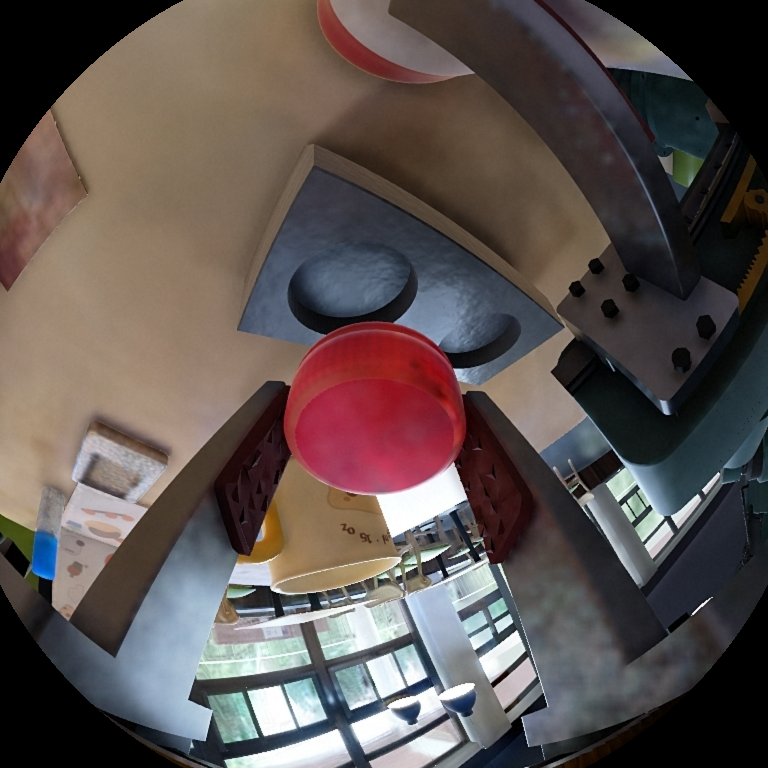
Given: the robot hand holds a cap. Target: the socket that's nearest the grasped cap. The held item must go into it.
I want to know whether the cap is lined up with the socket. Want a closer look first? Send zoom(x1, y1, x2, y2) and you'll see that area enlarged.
zoom(170, 180, 600, 610)
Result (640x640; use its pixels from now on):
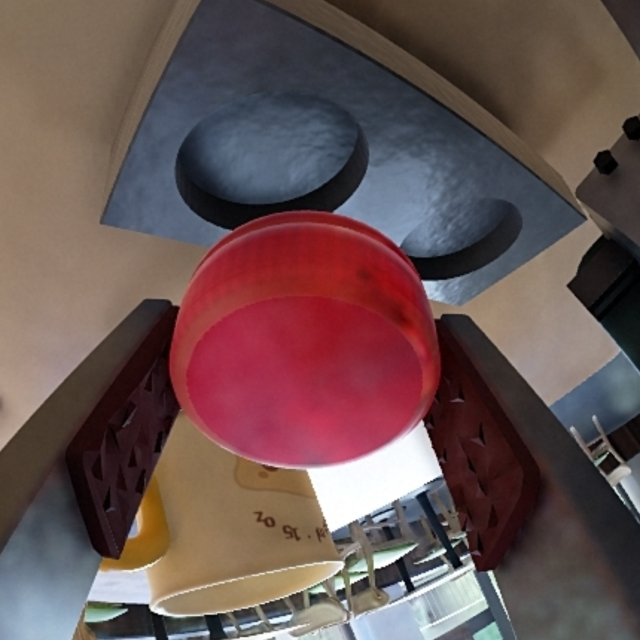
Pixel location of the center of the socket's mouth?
(273, 172)
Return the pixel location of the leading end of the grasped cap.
(305, 323)
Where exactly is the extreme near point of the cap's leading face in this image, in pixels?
(294, 209)
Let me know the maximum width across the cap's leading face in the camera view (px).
240 px
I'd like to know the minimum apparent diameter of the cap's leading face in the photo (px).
195 px
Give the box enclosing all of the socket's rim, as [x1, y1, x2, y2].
[174, 91, 368, 233]
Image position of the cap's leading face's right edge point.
(426, 309)
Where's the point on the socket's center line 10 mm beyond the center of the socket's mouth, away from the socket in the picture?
(279, 205)
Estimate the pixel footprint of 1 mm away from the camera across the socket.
3.2
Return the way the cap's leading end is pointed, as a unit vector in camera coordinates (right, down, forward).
[-0.01, -0.56, 0.83]
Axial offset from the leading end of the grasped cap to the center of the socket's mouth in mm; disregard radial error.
38.9 mm
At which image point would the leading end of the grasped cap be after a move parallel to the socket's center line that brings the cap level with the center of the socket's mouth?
(275, 164)
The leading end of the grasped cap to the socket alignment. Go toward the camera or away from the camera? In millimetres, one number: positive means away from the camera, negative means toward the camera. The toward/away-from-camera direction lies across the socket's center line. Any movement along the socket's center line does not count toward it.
2.1
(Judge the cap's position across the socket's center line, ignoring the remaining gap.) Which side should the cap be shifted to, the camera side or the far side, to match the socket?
The far side, 2.1 mm.
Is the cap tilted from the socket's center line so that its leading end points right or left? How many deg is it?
Right, 7 degrees
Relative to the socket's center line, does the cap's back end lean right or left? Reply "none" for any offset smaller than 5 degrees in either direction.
Left
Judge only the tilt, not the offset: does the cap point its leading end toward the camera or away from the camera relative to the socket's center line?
Away
